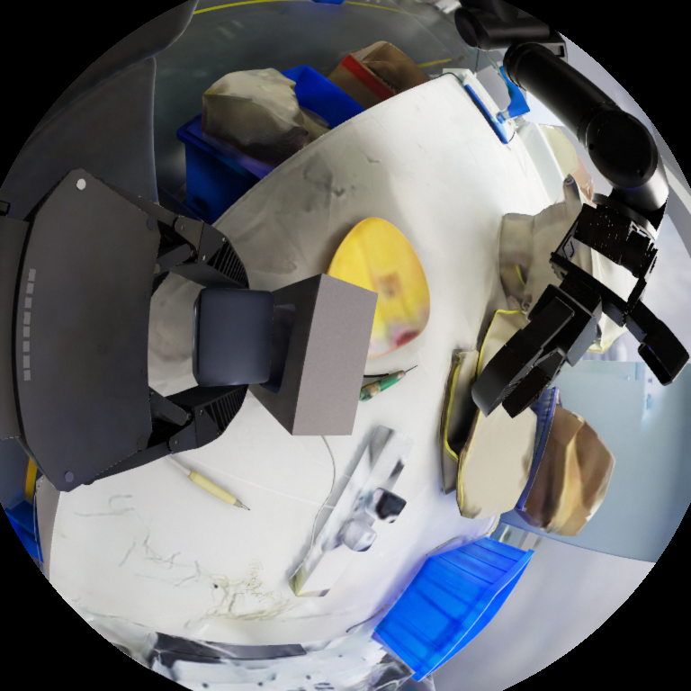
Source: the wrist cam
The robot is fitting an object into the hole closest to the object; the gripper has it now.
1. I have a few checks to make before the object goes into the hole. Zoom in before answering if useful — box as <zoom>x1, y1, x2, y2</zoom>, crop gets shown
<zoom>170, 220, 390, 440</zoom>
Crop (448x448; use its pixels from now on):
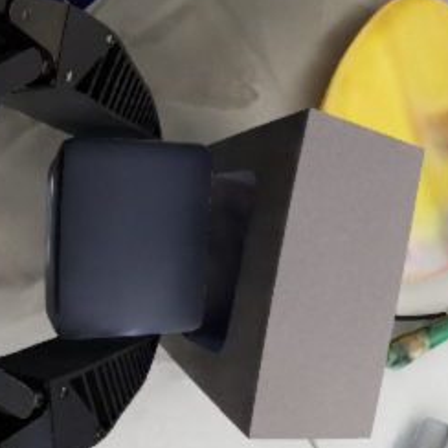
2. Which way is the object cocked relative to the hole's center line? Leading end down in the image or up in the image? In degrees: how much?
Up, 9°
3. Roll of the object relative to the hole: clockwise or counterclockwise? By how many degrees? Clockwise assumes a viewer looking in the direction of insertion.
Clockwise, 1°
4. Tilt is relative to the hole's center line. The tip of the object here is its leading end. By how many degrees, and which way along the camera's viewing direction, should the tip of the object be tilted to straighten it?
4° toward the camera
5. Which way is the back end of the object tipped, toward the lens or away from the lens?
Toward the lens
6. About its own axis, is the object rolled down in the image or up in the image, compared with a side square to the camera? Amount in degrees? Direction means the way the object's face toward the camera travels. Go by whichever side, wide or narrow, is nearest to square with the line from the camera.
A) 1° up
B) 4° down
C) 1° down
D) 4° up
B
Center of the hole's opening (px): [212, 258]
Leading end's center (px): [184, 237]
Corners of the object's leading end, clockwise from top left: [168, 154], [218, 142], [208, 342], [162, 309]
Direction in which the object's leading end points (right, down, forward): [0.80, 0.01, 0.60]
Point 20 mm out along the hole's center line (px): [159, 249]
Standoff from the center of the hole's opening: 11.8 mm
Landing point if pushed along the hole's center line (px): [215, 243]
